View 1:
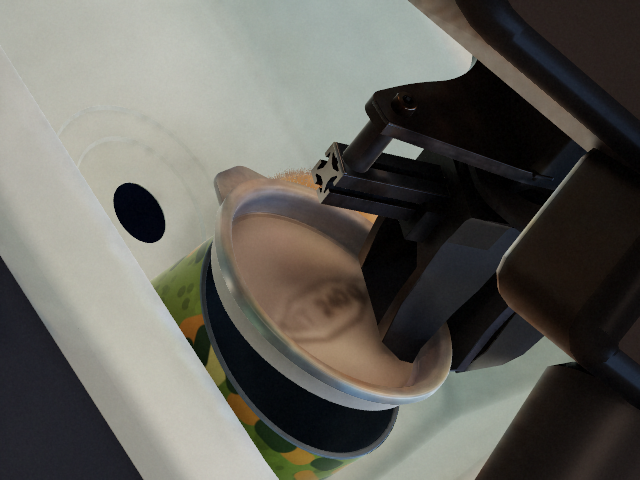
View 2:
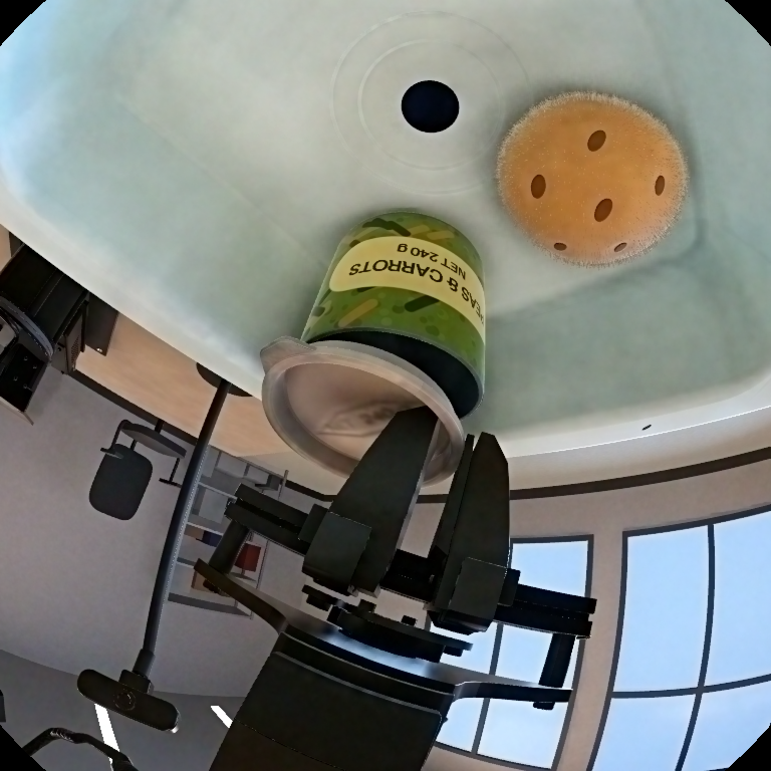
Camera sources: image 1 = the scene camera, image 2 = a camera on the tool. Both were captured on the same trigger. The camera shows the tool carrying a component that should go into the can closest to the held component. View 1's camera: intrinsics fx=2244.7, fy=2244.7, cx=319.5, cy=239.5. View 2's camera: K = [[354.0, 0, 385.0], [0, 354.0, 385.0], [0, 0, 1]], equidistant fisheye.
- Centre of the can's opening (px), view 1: [304, 335]
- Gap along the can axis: 9.5 mm

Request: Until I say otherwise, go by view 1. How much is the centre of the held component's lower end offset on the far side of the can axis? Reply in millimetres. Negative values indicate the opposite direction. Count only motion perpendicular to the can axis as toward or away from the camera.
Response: -3.6

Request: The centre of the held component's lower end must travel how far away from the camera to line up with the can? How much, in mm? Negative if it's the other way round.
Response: 3.6
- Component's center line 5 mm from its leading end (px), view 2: [360, 425]
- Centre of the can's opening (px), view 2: [386, 389]
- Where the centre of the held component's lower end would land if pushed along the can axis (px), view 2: [371, 387]
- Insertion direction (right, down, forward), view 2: [0.17, -0.85, 0.49]
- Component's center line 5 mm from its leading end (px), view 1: [327, 296]
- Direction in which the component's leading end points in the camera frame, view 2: [0.26, -0.71, 0.65]
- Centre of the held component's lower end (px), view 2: [365, 412]
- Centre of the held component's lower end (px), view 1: [315, 310]
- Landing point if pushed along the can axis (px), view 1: [288, 327]
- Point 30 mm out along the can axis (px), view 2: [368, 478]

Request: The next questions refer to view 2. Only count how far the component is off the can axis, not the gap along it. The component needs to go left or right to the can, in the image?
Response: Right

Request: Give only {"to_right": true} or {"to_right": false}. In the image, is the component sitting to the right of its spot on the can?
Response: {"to_right": false}

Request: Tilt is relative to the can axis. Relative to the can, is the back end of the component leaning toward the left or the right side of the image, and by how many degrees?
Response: Toward the left side, 7 degrees
